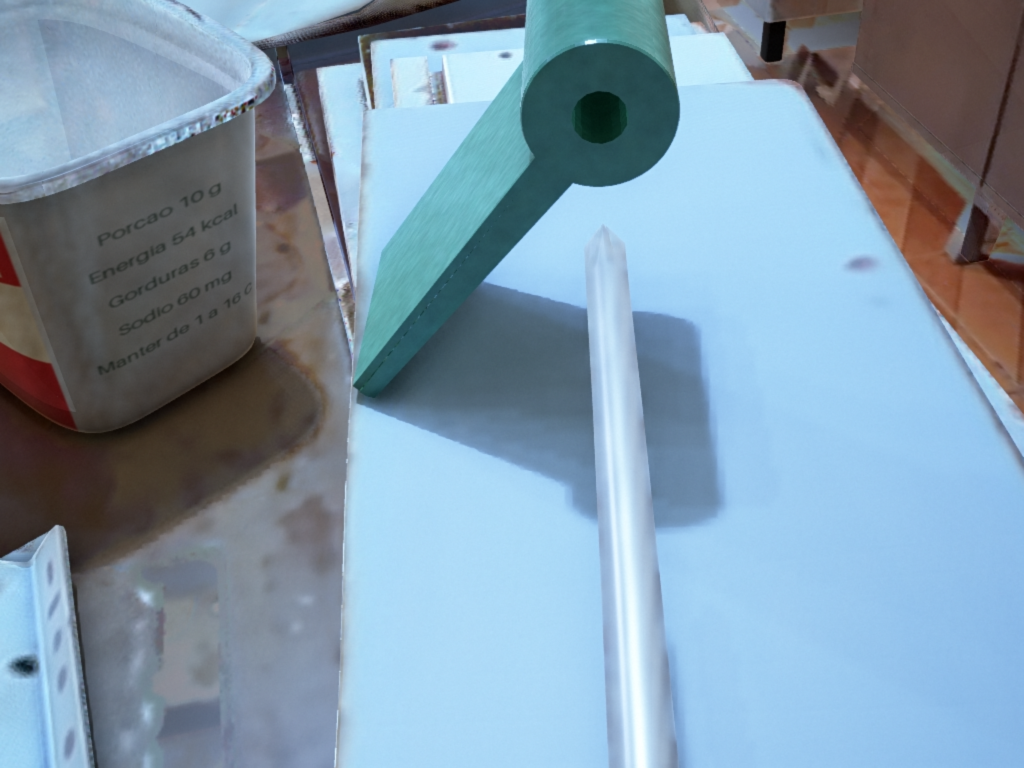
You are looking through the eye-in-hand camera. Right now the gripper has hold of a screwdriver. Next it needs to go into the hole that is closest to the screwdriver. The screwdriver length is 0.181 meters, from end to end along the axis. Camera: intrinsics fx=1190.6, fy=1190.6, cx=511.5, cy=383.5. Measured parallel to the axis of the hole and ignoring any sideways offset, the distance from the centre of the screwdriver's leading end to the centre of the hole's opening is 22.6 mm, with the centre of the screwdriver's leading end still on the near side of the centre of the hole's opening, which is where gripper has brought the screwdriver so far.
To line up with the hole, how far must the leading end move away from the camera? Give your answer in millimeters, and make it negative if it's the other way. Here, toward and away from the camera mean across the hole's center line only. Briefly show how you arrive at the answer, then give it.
Leading end at [603, 226], hole at [599, 117]
Gap along the axis ≈ 22.6 mm
Pushed straight in, it lands at [598, 139]
Its miss has a component of 21.5 px farther from the camera
Scale that way ≈ 6.67 px/mm
Offset = 21.5 / 6.67 = 3.2 mm
So: -3.2
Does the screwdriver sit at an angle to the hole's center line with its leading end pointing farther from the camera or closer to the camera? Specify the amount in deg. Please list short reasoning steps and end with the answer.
Leading end at [603, 226]
50 mm back along its center line: [622, 502]
If it were straight, that would be at [617, 520]
The difference has a component of 17.1 px closer to the camera
At about 7.91 px/mm, that's 17.1 / 7.91 = 2.2 mm
Its tail end leans asin(2.2 / 50) = 3° that way, so its leading end points farther from the camera
So: Farther, 3°
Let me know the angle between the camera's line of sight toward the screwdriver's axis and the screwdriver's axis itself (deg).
29°
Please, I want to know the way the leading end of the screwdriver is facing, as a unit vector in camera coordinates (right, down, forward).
[0.03, -0.60, 0.80]
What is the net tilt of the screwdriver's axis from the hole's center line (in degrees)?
3°
